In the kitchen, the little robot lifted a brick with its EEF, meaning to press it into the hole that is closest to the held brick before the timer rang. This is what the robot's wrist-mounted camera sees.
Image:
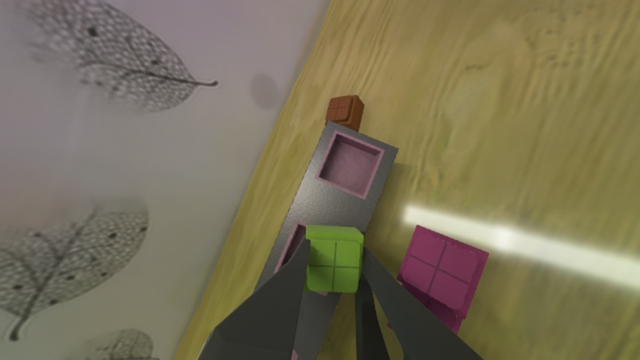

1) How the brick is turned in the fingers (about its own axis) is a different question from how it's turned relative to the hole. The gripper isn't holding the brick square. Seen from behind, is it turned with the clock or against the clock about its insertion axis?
It's turned against the clock.
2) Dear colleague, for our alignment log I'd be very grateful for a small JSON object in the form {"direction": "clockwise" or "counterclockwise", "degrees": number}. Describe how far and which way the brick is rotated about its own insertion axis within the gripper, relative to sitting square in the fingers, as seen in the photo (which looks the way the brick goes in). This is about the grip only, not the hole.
{"direction": "counterclockwise", "degrees": 8.8}
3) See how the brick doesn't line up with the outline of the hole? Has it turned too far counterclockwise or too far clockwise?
counterclockwise
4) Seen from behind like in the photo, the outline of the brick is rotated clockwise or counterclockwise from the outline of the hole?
counterclockwise
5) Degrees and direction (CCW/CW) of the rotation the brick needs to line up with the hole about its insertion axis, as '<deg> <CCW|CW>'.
19.1 CW
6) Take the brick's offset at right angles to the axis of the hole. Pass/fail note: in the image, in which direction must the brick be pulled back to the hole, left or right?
Left
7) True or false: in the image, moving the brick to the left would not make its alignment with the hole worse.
True
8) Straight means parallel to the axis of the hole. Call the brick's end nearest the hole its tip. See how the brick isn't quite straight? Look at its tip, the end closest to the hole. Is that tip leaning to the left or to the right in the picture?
Left
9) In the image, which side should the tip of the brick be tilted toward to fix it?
Right
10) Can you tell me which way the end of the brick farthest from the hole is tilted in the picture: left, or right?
Right
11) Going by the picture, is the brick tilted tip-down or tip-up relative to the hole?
tip-up
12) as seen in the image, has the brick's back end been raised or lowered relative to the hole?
it's been lowered.
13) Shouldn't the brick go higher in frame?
No
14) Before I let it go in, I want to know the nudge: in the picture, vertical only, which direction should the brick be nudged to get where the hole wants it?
Down
